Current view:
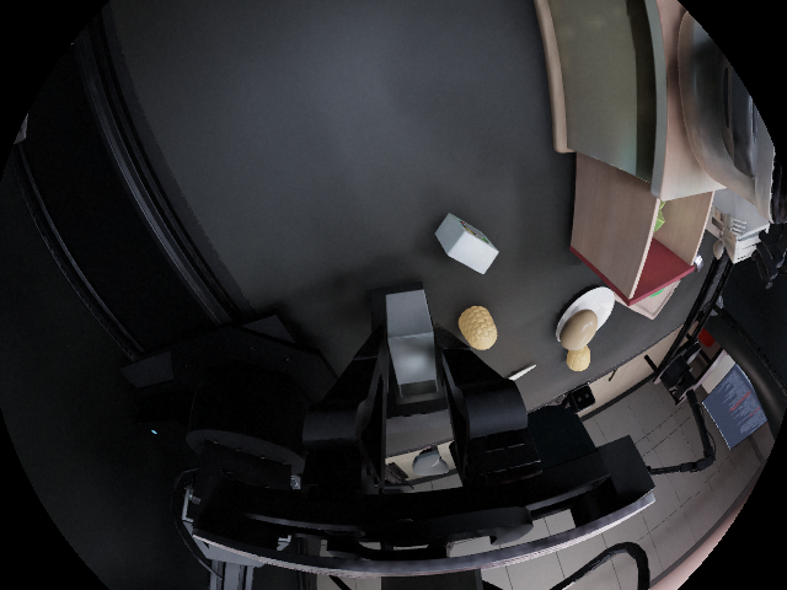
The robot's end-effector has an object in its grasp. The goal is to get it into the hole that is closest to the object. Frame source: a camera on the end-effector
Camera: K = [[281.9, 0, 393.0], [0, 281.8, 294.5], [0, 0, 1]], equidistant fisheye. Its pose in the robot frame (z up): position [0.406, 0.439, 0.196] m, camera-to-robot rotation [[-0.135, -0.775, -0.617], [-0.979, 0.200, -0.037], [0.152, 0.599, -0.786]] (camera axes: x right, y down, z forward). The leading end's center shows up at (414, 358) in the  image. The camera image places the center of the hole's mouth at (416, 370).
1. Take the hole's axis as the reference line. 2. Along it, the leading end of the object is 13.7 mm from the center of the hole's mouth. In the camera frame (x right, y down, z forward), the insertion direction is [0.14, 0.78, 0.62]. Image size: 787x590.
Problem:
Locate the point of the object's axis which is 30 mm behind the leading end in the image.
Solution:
(408, 320)
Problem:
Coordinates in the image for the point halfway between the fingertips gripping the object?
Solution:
(410, 333)
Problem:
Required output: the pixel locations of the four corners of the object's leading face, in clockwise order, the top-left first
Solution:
(394, 339), (428, 335), (436, 380), (398, 385)
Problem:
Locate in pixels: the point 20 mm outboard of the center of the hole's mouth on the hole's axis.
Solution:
(413, 349)
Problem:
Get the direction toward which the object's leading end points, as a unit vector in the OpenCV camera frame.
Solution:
[0.14, 0.79, 0.59]
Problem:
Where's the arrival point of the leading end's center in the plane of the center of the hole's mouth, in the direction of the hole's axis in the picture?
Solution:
(416, 372)
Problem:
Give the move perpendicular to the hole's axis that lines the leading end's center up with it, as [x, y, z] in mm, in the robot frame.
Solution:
[0.0, -0.3, -1.5]
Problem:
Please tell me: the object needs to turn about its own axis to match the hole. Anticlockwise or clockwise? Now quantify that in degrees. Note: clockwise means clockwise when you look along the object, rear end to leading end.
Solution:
anticlockwise, 1°
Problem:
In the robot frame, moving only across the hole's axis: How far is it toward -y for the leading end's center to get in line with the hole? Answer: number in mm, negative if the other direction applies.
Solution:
0.3
